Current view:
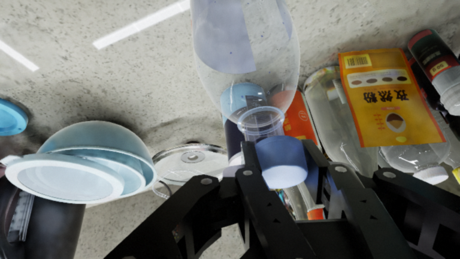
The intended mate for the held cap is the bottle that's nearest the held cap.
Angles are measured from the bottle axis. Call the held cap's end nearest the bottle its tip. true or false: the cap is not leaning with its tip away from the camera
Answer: false
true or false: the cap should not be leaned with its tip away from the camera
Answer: true
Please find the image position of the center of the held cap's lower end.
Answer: [277, 149]
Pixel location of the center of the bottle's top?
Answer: [266, 145]
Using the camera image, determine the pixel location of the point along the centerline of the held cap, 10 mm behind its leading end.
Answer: [279, 164]
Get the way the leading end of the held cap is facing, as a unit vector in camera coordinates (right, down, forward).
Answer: [-0.03, -0.79, 0.61]
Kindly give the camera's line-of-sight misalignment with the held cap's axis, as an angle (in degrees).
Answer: 58
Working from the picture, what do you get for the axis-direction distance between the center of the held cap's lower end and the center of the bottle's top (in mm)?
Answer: 4.7
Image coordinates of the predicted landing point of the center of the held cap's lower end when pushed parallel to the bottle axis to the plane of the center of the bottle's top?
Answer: [275, 143]
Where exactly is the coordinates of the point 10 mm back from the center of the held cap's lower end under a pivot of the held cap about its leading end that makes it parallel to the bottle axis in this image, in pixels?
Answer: [281, 165]
